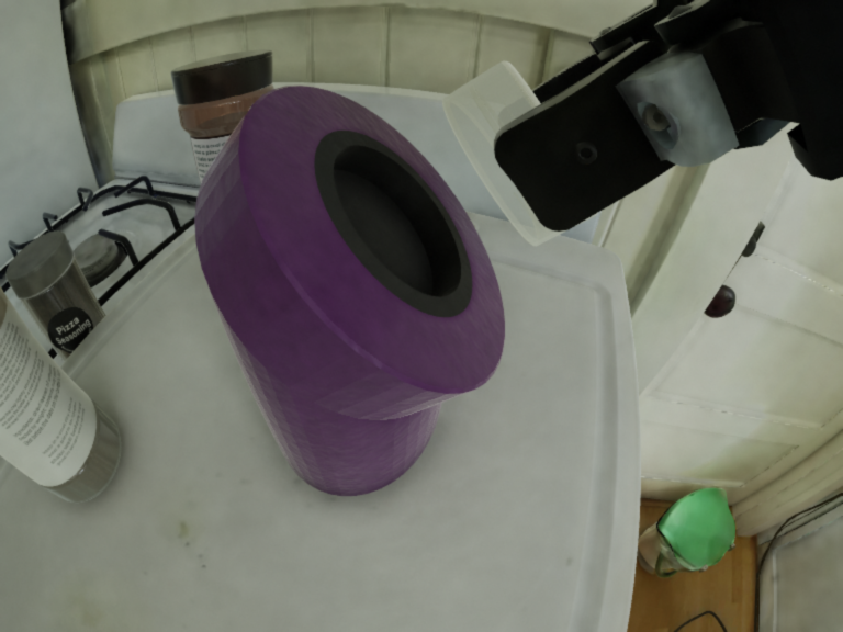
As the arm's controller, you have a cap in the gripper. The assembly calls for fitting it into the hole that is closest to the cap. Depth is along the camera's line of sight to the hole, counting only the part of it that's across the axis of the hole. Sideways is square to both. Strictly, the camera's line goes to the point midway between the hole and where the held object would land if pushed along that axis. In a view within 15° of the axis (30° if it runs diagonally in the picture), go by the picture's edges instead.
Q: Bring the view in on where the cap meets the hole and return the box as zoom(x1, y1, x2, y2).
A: zoom(290, 30, 610, 350)
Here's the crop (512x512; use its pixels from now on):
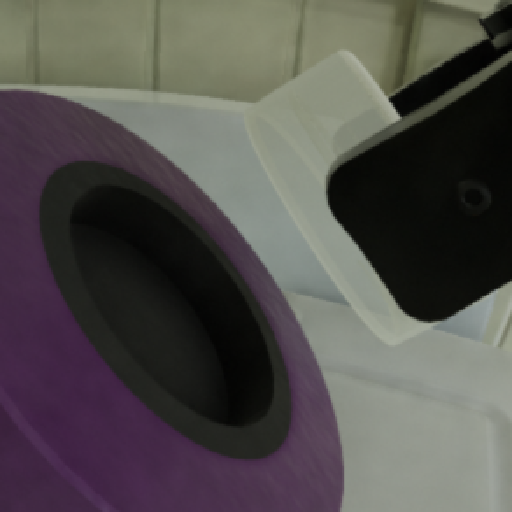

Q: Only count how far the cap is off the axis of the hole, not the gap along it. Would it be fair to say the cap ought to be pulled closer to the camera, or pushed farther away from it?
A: pulled

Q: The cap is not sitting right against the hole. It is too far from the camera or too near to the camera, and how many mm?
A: Too far from the camera, by 5.5 mm.

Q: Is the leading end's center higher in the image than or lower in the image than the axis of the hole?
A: lower

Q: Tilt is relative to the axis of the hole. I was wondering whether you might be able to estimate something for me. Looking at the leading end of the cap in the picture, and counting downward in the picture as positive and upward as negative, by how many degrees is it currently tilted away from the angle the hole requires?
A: -3°

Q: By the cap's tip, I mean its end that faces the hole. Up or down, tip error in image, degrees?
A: Up 3°

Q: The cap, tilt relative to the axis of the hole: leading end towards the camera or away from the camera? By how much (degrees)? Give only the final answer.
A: towards, 1°

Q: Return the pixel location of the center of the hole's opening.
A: [183, 297]

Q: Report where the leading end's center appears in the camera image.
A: [327, 223]

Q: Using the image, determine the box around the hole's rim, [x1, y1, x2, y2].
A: [70, 184, 273, 426]

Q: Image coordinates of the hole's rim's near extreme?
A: [119, 341]

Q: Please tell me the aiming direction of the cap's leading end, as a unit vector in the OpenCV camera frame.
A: [-0.78, 0.39, 0.49]

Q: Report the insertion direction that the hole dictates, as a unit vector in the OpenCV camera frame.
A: [-0.74, 0.42, 0.52]

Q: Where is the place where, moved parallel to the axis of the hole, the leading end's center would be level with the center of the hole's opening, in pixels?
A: [207, 306]
